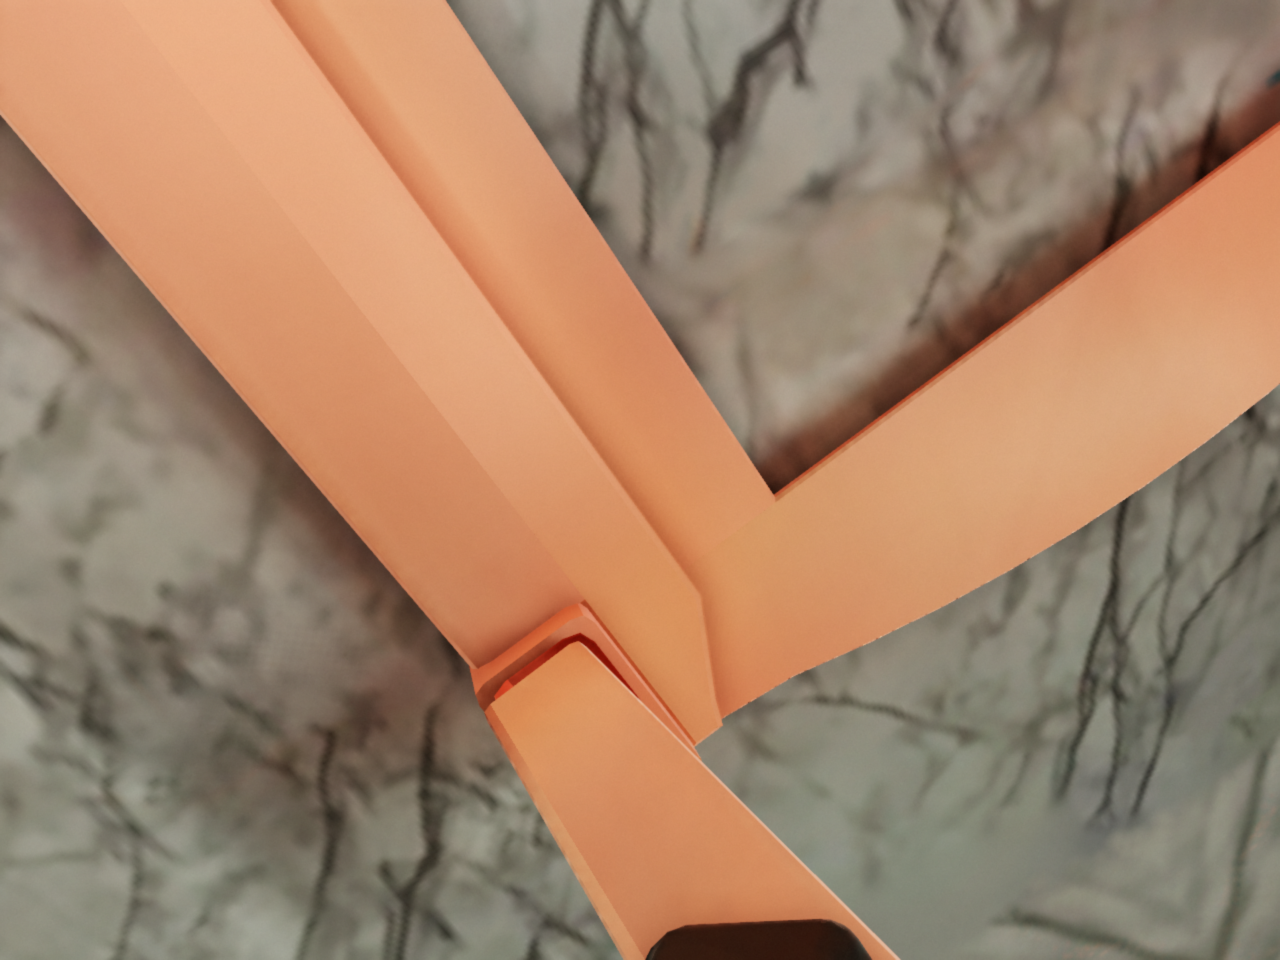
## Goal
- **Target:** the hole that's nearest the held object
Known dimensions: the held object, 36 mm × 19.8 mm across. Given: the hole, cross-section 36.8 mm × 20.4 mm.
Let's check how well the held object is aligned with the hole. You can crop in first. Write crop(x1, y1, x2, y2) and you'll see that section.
crop(160, 370, 750, 960)
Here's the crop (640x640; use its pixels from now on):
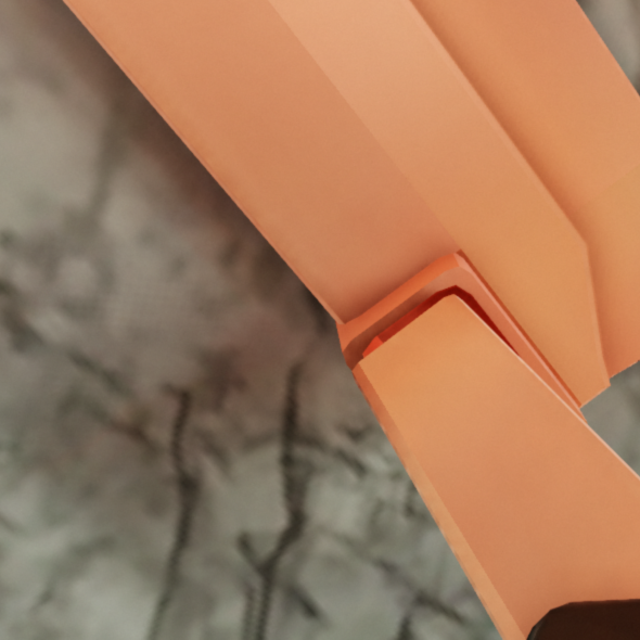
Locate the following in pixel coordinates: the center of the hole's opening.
(470, 394)
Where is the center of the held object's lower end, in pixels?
(465, 417)
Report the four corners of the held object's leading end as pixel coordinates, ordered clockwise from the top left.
(347, 370), (454, 289), (575, 461), (476, 541)
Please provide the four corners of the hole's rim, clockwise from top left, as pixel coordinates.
(351, 353), (457, 275), (581, 432), (483, 506)
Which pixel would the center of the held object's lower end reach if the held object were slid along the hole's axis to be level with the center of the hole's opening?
(454, 389)
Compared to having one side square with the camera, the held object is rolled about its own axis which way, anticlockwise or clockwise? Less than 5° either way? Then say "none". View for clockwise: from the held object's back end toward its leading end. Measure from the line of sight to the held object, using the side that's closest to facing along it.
none
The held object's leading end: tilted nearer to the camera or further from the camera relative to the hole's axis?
further
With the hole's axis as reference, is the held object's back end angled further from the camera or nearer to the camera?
nearer
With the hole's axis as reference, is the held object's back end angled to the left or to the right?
right
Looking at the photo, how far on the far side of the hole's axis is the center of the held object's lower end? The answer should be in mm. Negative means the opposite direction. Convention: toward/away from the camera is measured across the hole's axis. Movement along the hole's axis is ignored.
-1.9
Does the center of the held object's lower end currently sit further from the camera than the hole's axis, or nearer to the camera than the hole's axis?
nearer
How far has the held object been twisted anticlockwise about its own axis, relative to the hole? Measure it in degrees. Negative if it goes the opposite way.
-2.9
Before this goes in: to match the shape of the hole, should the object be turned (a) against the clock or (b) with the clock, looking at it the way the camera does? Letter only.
a
